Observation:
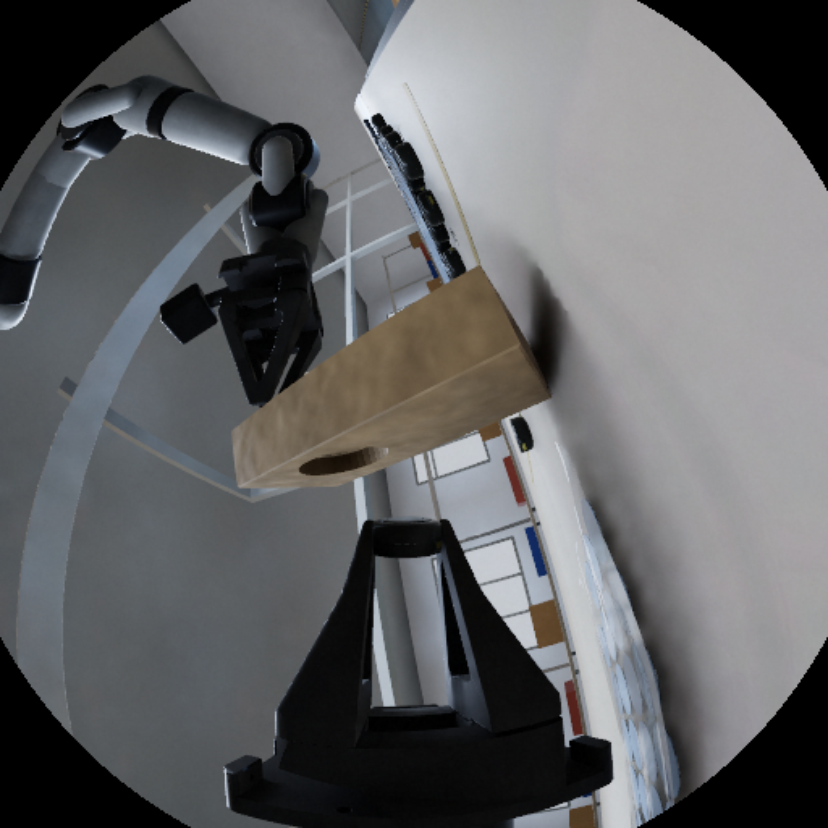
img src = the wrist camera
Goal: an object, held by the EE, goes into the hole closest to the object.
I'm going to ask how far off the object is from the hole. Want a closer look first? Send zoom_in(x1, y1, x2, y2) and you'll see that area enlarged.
zoom_in(210, 300, 540, 630)
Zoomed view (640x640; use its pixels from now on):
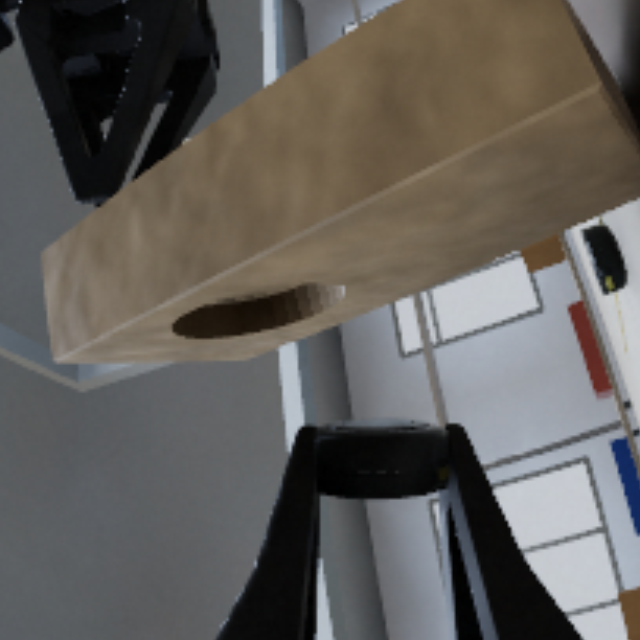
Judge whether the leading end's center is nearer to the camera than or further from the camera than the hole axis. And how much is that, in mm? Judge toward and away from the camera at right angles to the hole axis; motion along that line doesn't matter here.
Hard to tell from this view: probably between 5.0 mm nearer and 6.0 mm further. I'd look again from closer, or from another side.
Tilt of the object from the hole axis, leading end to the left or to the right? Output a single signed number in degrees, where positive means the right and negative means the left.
14
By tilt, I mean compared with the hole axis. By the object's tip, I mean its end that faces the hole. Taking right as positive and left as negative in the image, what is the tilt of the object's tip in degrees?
14°
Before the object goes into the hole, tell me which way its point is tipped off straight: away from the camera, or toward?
Toward
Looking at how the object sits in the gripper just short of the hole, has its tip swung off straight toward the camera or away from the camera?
Its tip has swung 8° toward the camera.
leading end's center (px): (377, 421)
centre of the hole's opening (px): (259, 313)
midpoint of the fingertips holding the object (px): (379, 435)
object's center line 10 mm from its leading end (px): (378, 471)
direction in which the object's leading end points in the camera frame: [-0.02, -0.97, 0.22]
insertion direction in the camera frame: [-0.27, -0.91, 0.32]
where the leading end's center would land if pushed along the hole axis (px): (344, 298)
